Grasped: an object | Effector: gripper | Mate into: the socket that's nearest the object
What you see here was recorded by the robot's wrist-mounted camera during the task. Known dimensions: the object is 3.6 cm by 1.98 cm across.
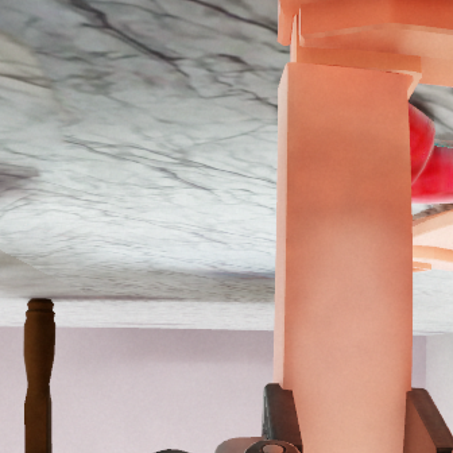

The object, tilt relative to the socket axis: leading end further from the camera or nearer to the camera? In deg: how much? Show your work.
Leading end at (341, 82)
50 mm back along its center line: (342, 241)
If it were straight, that would be at (342, 241)
The difference has a component of 0.5 px nearer to the camera
At about 0.7 px/mm, that's 0.5 / 0.7 = 0.7 mm
Its back end leans asin(0.7 / 50) = 1° that way, so its leading end points further from the camera
Answer: Further, 1°

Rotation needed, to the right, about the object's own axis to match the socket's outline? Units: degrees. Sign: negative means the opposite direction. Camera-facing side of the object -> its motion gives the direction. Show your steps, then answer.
Across its leading end, its midline runs from (281, 76) to (398, 88)
Matched to the socket, that would run from (281, 79) to (399, 86)
So it's rolled about 5° to the right
Answer: -5

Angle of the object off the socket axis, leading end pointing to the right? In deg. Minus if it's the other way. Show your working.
Leading end at (341, 82)
50 mm back along its center line: (342, 241)
If it were straight, that would be at (342, 241)
The difference has a component of 0.2 px to the right
At about 3.54 px/mm, that's 0.2 / 3.54 = 0.1 mm
Its back end leans asin(0.1 / 50) = 0° that way
Answer: 0

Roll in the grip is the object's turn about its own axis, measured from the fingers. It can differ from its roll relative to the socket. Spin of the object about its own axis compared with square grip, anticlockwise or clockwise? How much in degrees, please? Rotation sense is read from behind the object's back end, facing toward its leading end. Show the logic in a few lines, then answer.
Across its leading end, its midline runs from (281, 76) to (398, 88)
Square in the fingers, that would run from (281, 78) to (399, 87)
So it's rolled about 3° clockwise
Answer: Clockwise, 3°

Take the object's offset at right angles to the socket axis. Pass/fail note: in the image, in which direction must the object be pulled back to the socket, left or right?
Right

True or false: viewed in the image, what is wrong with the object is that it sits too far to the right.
False

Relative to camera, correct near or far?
Far

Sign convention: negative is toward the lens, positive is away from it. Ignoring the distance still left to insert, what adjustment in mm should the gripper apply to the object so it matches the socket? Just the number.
14.2

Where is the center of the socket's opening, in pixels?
(354, 82)

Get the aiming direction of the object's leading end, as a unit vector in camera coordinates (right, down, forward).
[0.02, -1.00, -0.01]

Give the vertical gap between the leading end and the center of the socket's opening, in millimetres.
6.7 mm

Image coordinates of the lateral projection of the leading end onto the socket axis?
(355, 101)

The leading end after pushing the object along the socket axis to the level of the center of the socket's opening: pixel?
(340, 63)
